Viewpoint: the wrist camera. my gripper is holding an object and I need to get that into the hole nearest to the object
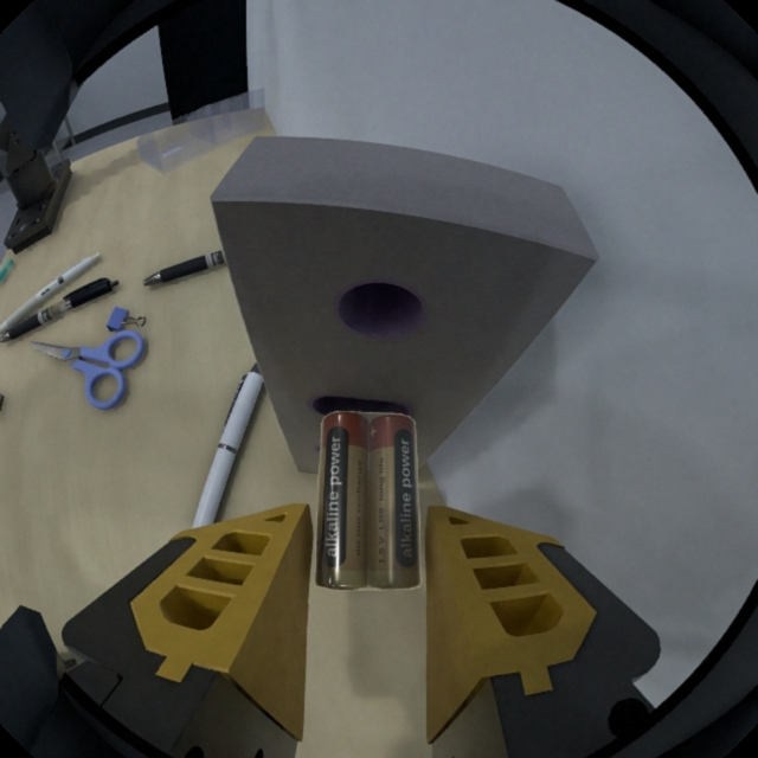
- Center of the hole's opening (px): [360, 410]
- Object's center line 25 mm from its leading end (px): [369, 499]
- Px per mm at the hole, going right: 3.1
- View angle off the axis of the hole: 67 degrees
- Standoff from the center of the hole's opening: 3.8 mm
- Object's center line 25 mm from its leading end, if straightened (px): [363, 499]
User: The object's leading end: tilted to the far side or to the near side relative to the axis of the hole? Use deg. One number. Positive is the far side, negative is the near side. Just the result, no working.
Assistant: 1
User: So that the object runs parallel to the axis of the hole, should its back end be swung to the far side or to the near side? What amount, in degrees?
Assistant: 1 degree to the far side
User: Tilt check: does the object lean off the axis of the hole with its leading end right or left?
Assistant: Left
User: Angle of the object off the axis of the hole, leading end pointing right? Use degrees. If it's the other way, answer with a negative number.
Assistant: -3
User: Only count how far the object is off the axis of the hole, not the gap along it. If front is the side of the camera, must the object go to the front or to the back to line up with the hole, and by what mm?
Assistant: To the back, 3.7 mm.
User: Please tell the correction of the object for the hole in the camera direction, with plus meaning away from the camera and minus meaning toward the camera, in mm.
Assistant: +3.7 mm
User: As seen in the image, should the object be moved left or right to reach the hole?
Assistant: Left
